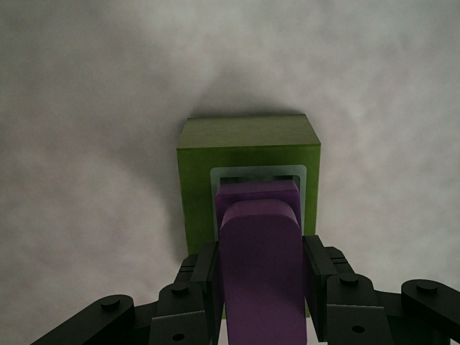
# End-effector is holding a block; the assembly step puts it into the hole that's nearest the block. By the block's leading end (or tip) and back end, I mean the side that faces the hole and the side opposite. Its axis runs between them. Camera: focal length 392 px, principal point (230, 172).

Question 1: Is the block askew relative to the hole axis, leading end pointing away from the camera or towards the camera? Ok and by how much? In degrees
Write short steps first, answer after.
If it were straight, the block would be seen about 38° from end-on
It's seen about 23° from end-on
Its back end leans 38 - 23 = 15° towards the camera, so its leading end points away from the camera
Answer: Away, 15°
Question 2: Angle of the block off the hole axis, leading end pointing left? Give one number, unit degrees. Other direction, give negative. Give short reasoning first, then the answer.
Leading end at (261, 254)
30 mm back along its center line: (263, 288)
If it were straight, that would be at (266, 307)
The difference has a component of 1.3 px left
At about 2.87 px/mm, that's 1.3 / 2.87 = 0.5 mm
Its back end leans asin(0.5 / 30) = 1° that way, so its leading end points right
Answer: -1
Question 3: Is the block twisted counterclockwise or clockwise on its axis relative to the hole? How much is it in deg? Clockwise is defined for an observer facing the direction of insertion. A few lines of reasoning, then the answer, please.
Across its leading end, its midline runs from (225, 256) to (298, 252)
Matched to the hole, that would run from (224, 254) to (298, 254)
So it's rolled about 3° counterclockwise
Answer: Counterclockwise, 3°
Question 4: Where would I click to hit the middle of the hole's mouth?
(259, 242)
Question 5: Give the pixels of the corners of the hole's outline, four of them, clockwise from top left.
(216, 177), (300, 174), (295, 298), (224, 299)
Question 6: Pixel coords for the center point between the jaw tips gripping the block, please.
(262, 268)
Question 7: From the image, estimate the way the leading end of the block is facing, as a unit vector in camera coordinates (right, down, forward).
[0.06, -0.19, 0.98]
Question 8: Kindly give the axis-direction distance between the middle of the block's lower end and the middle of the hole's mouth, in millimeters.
11.5 mm
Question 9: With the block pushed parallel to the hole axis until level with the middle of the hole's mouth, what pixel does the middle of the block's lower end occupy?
(260, 238)
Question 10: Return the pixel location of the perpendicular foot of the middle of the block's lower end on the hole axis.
(260, 258)
